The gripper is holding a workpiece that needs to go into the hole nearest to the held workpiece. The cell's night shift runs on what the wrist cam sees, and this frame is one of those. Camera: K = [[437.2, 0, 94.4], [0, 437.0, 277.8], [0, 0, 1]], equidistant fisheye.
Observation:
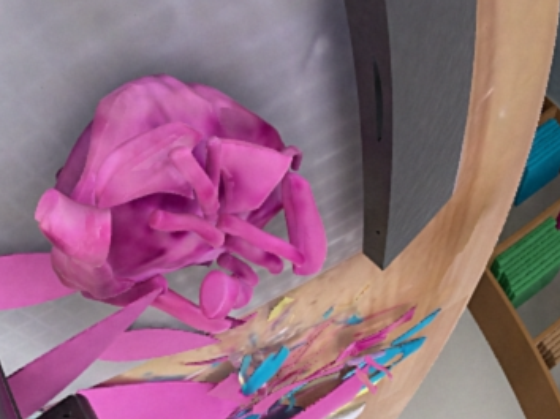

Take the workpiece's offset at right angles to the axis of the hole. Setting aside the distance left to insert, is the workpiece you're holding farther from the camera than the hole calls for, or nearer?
Nearer
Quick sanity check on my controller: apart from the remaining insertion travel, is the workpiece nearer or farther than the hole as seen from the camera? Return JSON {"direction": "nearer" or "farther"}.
{"direction": "nearer"}
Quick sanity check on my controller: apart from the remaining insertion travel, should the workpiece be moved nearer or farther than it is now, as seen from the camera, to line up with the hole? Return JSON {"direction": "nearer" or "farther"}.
{"direction": "farther"}
